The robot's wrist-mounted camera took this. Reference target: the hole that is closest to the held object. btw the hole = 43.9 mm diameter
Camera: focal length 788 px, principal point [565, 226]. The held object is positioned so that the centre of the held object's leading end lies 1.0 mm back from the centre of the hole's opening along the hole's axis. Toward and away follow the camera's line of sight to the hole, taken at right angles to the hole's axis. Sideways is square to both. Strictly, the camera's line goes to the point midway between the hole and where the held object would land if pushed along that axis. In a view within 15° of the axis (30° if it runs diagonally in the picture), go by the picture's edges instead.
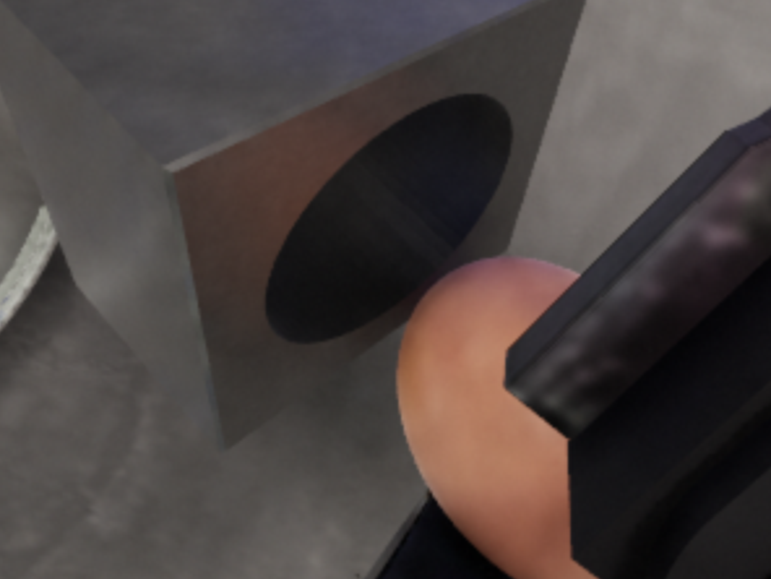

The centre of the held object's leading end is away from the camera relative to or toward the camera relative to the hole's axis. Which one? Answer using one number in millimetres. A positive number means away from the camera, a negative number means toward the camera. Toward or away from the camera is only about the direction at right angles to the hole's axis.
27.9
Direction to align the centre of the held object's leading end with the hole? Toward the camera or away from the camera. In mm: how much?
toward, 27.9 mm
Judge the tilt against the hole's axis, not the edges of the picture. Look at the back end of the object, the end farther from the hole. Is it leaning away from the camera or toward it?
Toward it
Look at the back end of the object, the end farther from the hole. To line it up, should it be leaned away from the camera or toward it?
Away
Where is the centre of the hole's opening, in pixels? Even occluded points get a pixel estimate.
[401, 224]
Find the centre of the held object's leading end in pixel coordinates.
[446, 285]
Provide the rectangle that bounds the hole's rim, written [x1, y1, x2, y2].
[264, 94, 512, 343]
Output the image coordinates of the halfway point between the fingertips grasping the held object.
[557, 396]
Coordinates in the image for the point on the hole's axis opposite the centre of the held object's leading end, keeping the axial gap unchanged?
[406, 228]
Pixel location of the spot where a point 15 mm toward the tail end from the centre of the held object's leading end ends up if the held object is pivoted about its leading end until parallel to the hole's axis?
[507, 343]
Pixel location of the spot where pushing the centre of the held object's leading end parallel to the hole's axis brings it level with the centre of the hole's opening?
[442, 282]
